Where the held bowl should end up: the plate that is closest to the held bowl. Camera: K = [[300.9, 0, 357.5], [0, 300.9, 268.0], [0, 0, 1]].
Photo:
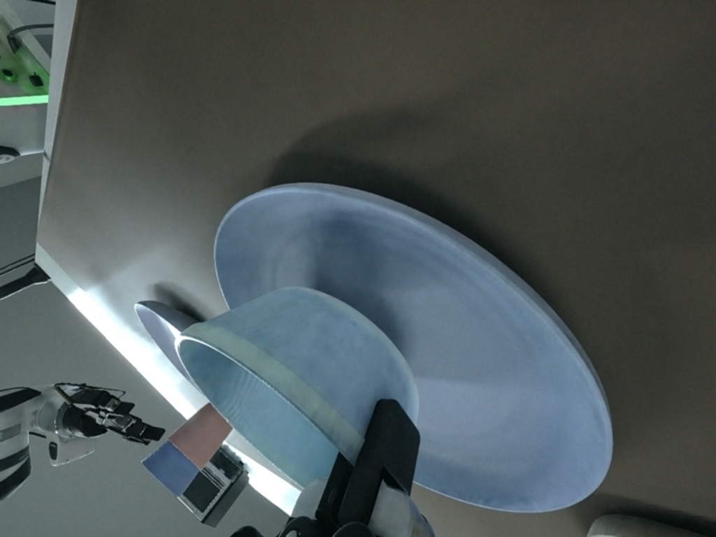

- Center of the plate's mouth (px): [358, 374]
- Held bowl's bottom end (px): [338, 353]
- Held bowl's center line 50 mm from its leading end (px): [274, 437]
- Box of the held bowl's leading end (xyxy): [274, 285, 417, 412]
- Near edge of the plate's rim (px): [463, 249]
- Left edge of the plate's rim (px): [218, 265]
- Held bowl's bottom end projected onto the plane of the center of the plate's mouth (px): [341, 350]
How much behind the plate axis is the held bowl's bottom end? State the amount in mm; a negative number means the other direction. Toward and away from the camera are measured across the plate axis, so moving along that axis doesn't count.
-10.6
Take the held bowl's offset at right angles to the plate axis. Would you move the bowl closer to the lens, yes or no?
No
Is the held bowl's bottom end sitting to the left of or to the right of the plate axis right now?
Left
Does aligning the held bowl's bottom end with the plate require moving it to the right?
Yes
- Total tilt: 0°
